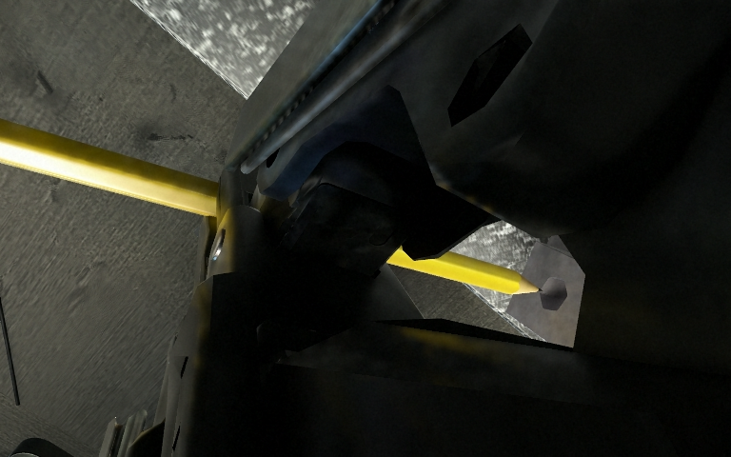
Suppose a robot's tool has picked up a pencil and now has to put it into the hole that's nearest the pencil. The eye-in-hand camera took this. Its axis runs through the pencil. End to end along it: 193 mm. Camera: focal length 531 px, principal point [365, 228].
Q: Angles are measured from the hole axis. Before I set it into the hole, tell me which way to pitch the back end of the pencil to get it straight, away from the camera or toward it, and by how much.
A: Away from the camera by 7°

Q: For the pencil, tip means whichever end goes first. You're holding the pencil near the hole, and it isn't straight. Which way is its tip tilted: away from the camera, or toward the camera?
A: away

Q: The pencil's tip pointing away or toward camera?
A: away

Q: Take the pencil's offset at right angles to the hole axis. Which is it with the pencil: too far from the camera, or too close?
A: Too far from the camera, 3.1 mm.

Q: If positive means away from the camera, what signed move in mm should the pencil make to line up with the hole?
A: -3.1 mm

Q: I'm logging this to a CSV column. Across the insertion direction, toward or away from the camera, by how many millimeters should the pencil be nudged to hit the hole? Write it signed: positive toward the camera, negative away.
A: 3.1
